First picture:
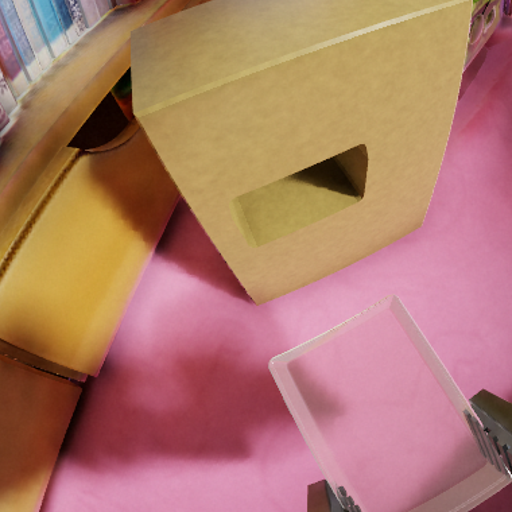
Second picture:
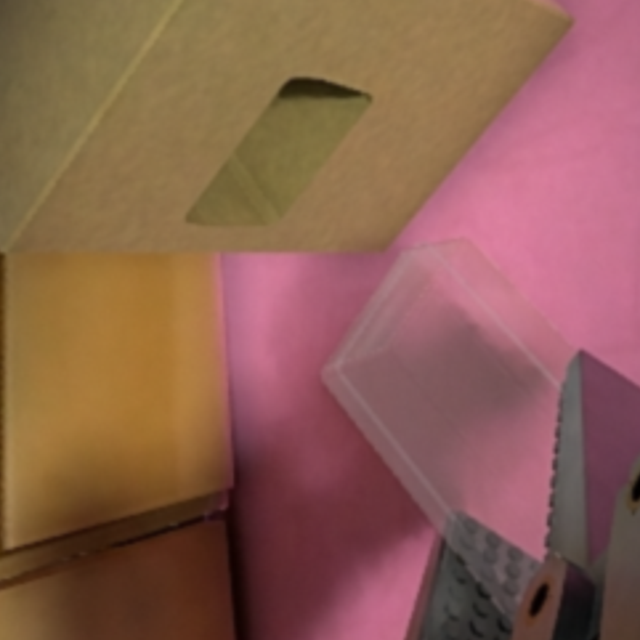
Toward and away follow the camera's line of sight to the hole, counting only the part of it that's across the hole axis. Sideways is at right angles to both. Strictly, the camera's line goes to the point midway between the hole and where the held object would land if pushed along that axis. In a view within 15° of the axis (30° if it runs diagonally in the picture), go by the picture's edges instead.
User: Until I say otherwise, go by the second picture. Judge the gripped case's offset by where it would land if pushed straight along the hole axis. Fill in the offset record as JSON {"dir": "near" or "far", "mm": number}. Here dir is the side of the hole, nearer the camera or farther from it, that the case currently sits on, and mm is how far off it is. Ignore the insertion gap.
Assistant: {"dir": "far", "mm": 16.8}
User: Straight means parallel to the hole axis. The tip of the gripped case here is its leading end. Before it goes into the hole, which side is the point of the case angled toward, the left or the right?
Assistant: It's angled toward the left.
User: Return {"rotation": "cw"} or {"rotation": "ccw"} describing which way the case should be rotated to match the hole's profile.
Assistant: {"rotation": "cw"}
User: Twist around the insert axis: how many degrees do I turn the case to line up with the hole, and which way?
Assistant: 6°, clockwise
